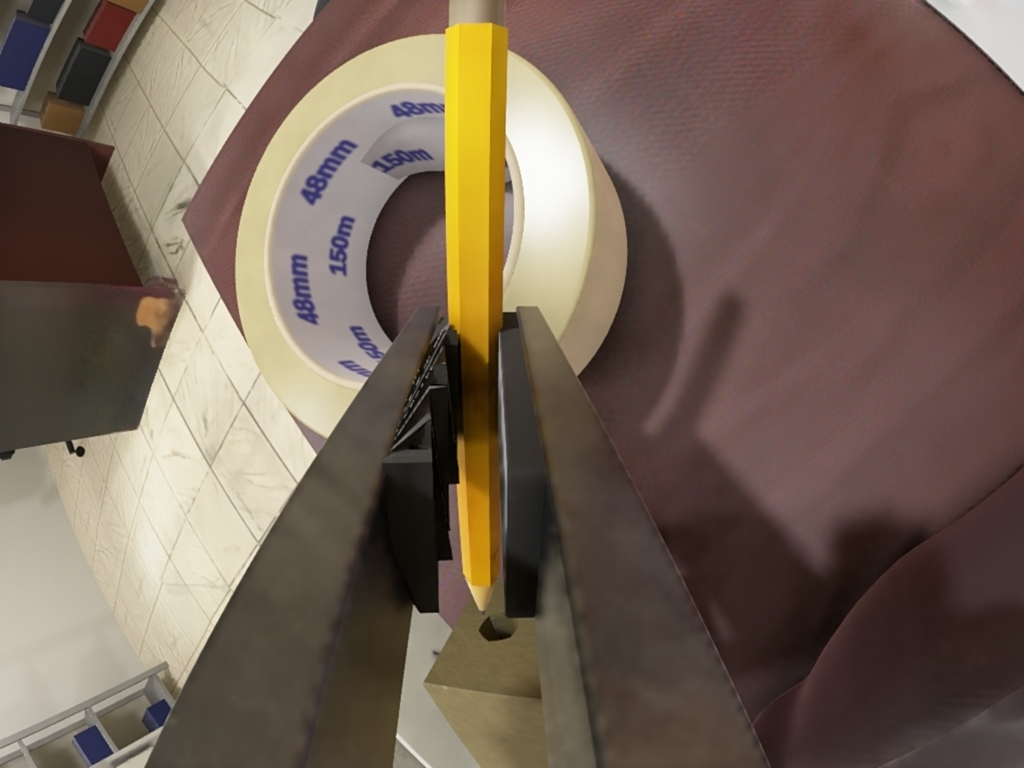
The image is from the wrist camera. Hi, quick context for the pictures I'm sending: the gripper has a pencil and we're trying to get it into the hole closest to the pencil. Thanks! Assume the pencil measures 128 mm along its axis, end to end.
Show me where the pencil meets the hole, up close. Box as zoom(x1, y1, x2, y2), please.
zoom(410, 490, 590, 670)
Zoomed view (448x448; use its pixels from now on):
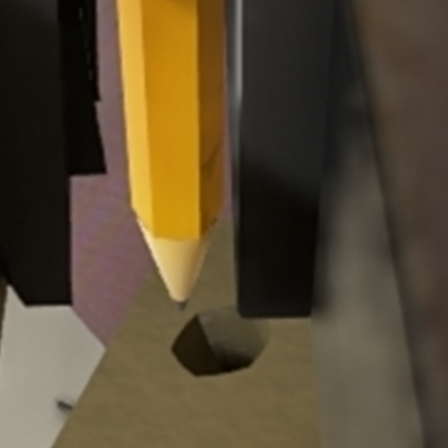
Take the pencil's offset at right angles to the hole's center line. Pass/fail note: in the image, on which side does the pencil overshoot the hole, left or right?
Left
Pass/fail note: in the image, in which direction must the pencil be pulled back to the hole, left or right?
Right
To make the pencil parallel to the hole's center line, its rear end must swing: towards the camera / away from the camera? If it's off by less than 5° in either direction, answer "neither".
away
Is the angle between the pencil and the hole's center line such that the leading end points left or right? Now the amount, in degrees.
left, 11°
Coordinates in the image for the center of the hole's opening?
[221, 339]
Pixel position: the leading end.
[181, 308]
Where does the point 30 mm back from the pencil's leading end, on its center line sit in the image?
[174, 111]
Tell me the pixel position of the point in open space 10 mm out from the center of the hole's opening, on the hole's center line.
[193, 272]
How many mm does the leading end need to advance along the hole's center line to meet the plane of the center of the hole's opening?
5.6 mm
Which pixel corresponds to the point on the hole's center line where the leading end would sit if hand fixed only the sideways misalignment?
[206, 303]
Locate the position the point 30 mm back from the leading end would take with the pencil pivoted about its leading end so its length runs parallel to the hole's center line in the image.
[80, 69]
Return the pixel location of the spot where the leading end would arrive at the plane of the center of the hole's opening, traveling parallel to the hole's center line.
[197, 345]
